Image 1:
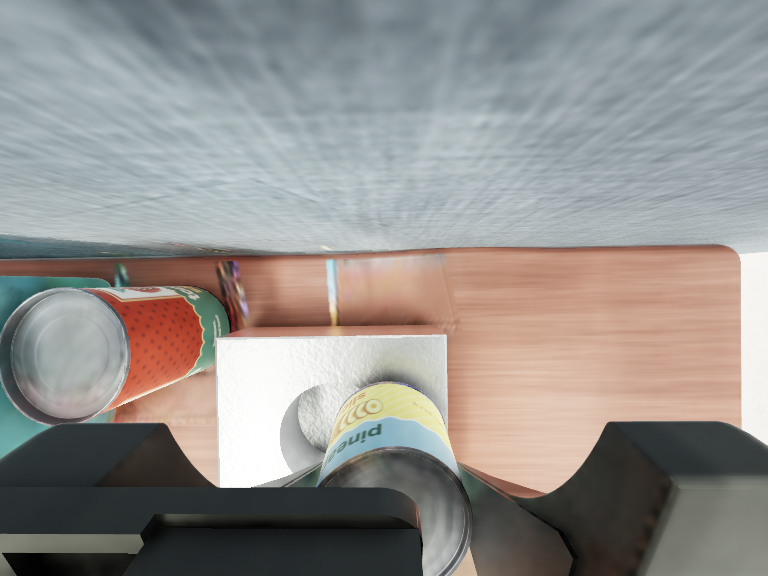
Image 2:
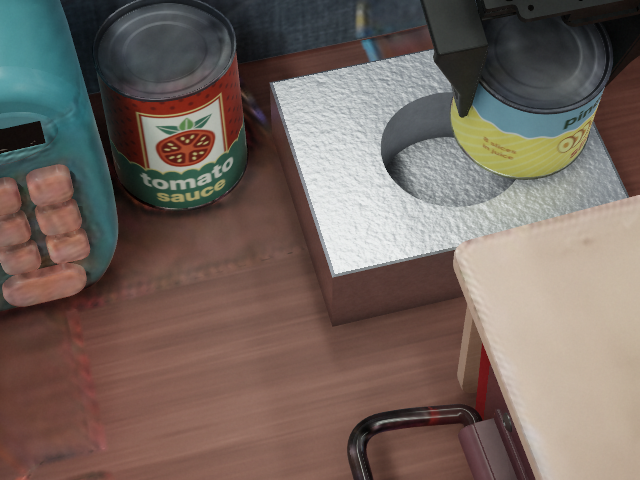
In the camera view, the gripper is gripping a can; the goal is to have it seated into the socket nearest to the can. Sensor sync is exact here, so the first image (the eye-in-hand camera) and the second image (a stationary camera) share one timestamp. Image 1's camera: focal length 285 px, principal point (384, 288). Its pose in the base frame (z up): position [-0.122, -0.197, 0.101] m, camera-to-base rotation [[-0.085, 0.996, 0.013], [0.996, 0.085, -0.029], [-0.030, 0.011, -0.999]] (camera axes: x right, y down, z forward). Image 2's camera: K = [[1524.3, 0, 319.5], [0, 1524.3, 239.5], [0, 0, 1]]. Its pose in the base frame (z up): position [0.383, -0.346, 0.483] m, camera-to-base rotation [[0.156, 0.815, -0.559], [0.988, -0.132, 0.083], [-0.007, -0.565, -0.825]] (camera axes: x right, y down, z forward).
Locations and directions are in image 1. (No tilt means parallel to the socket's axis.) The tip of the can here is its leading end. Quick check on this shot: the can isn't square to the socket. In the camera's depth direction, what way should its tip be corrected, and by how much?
Away from the camera, 7°
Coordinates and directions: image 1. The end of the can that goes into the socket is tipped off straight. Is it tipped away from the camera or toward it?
toward
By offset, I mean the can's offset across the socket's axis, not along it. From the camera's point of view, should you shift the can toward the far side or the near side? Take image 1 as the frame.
The far side
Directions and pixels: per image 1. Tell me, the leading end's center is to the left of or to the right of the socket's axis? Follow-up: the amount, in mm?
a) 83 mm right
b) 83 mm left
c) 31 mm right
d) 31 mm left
c
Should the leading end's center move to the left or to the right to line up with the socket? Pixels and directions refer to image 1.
left
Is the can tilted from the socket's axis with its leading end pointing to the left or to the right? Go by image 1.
left
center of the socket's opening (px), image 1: (333, 437)
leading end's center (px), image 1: (389, 434)
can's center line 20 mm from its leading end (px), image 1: (389, 460)
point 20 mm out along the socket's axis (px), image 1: (325, 457)
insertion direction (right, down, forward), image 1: [0.03, -0.01, 1.00]
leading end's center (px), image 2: (519, 118)
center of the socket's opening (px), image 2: (452, 148)
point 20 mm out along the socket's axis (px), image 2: (455, 120)
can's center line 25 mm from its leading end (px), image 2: (527, 88)
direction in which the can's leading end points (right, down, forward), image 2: [-0.03, 0.46, 0.89]
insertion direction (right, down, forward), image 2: [0.01, 0.56, 0.83]
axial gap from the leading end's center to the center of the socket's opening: 5 mm
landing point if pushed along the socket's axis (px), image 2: (518, 125)
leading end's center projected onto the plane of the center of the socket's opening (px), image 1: (389, 429)
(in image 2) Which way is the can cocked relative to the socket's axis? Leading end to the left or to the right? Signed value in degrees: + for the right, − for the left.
-3
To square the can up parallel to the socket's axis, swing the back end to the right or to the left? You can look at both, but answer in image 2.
left
